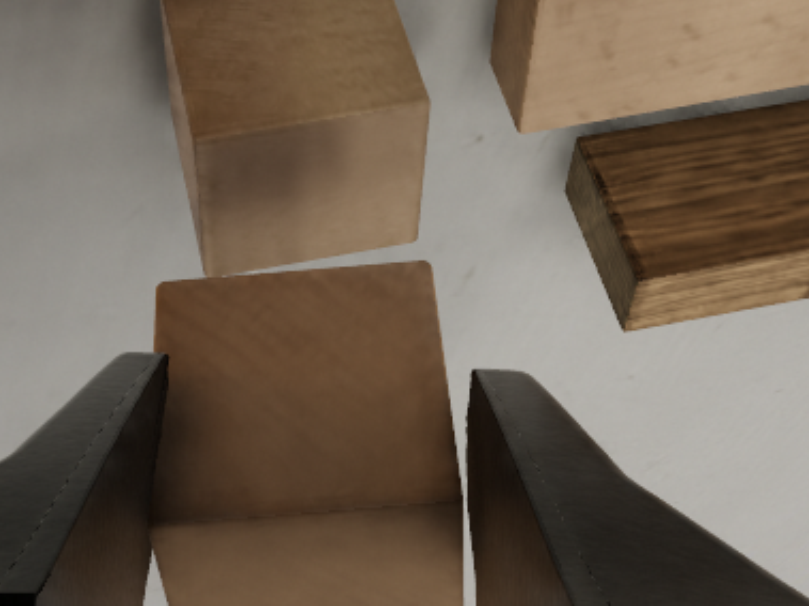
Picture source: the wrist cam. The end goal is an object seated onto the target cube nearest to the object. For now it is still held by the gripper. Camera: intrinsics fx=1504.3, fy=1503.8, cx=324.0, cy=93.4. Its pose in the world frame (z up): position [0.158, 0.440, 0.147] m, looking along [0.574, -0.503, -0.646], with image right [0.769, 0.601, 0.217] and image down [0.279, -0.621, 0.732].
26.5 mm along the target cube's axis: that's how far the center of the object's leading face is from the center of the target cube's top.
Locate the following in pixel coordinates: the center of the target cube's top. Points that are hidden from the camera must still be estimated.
x=313, y=196
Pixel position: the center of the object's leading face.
x=303, y=352
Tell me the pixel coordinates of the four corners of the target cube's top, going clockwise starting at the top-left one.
x=191, y=140, x=434, y=101, x=420, y=244, x=203, y=283
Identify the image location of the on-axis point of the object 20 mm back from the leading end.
x=311, y=506
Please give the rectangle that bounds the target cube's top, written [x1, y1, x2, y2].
[191, 101, 434, 283]
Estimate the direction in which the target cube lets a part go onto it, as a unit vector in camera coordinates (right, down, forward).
[-0.22, -0.73, 0.65]
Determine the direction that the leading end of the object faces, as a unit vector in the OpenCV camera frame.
[-0.05, -0.67, 0.74]
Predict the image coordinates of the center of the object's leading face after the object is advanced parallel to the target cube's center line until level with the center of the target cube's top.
x=259, y=174
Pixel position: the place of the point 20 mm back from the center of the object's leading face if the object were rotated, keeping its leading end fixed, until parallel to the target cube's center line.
x=342, y=512
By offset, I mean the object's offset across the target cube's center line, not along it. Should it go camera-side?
No.
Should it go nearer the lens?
No
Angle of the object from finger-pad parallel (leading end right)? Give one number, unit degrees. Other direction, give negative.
-4
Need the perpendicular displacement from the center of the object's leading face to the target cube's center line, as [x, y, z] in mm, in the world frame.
[9.5, -0.9, 0.0]
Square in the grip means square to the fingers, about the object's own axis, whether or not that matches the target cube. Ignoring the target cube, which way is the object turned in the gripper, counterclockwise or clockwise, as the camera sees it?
It's turned counterclockwise in the gripper.
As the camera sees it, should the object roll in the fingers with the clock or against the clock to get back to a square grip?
with the clock
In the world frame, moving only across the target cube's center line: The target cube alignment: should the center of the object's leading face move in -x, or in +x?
+x
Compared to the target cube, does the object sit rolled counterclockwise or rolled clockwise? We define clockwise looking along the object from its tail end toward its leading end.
counterclockwise
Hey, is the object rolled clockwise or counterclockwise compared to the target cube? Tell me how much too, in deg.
counterclockwise, 4°
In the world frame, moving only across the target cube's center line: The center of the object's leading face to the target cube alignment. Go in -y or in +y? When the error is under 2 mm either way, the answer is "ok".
ok
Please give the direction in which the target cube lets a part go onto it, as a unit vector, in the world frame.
[0.00, 0.00, -1.00]
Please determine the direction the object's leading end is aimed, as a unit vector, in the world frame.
[0.20, 0.02, -0.98]
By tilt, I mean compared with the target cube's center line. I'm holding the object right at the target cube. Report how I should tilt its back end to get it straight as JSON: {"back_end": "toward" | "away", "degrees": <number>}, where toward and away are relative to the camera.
{"back_end": "away", "degrees": 7}
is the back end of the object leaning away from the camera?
no
